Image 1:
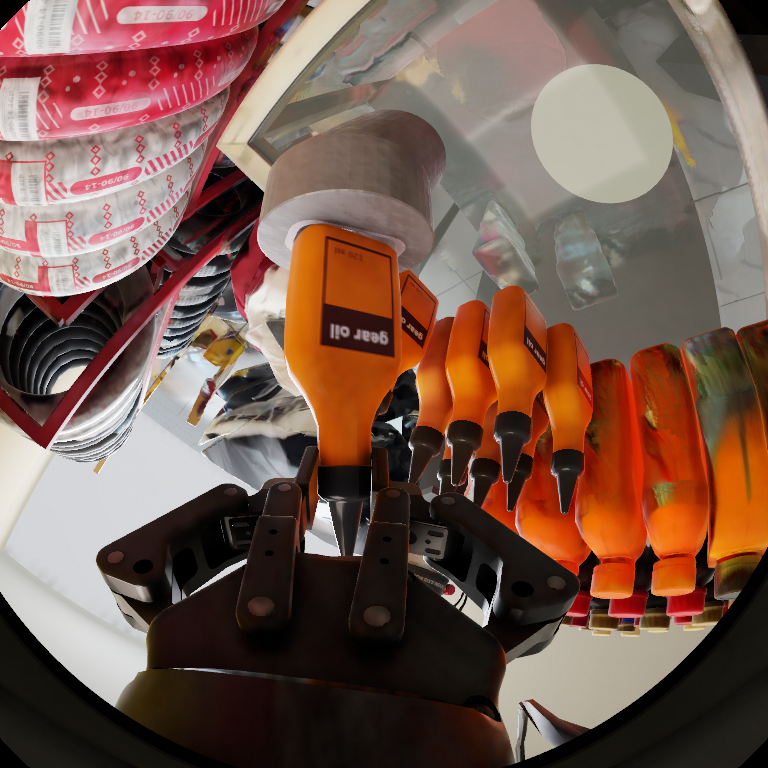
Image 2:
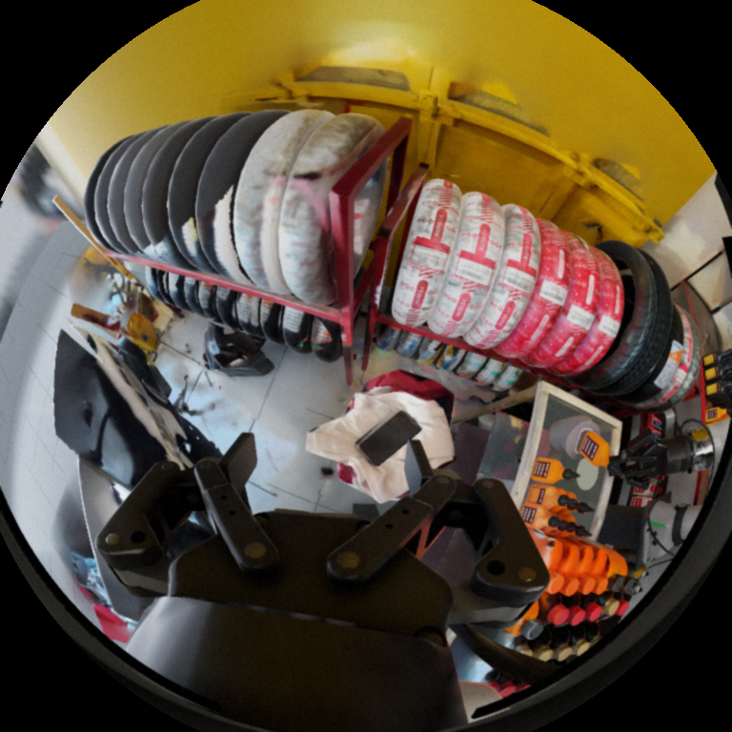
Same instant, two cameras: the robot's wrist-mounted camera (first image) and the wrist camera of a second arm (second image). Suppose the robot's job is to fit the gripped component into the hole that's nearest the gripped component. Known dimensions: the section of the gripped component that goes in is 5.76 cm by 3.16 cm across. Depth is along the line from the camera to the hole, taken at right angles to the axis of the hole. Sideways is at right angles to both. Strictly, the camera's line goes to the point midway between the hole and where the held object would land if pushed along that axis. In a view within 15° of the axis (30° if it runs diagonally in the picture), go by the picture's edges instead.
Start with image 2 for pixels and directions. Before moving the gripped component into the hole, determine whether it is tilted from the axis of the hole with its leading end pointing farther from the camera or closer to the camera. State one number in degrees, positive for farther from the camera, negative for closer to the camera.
-3.3

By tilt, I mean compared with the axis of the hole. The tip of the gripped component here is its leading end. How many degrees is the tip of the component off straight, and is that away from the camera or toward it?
3.3°, toward the camera

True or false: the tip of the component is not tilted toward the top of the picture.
True

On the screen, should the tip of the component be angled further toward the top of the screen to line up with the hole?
Yes

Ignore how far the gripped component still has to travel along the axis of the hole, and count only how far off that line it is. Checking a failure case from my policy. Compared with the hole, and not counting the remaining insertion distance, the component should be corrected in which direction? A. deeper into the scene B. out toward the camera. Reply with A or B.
B

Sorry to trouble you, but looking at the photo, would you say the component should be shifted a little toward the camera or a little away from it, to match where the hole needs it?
toward

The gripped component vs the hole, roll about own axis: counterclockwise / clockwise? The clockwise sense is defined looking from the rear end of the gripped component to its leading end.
clockwise

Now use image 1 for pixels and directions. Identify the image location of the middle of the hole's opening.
(345, 245)

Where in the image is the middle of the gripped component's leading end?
(346, 245)

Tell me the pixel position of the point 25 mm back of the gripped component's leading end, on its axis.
(345, 284)

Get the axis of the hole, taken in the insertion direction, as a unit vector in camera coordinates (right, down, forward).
[0.00, -0.99, 0.15]

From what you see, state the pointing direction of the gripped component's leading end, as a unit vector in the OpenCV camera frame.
[-0.02, -0.97, 0.23]

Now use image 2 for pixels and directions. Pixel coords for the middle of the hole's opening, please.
(583, 441)

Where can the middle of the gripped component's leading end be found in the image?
(586, 441)

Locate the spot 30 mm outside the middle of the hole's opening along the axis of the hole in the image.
(588, 447)

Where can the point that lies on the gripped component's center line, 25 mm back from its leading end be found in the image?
(591, 446)

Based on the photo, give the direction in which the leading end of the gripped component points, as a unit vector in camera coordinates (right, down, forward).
[0.20, -0.19, 0.96]

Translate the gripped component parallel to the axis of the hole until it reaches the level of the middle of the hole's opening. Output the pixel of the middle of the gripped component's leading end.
(586, 440)

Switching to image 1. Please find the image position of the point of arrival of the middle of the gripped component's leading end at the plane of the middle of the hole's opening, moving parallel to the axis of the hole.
(346, 239)
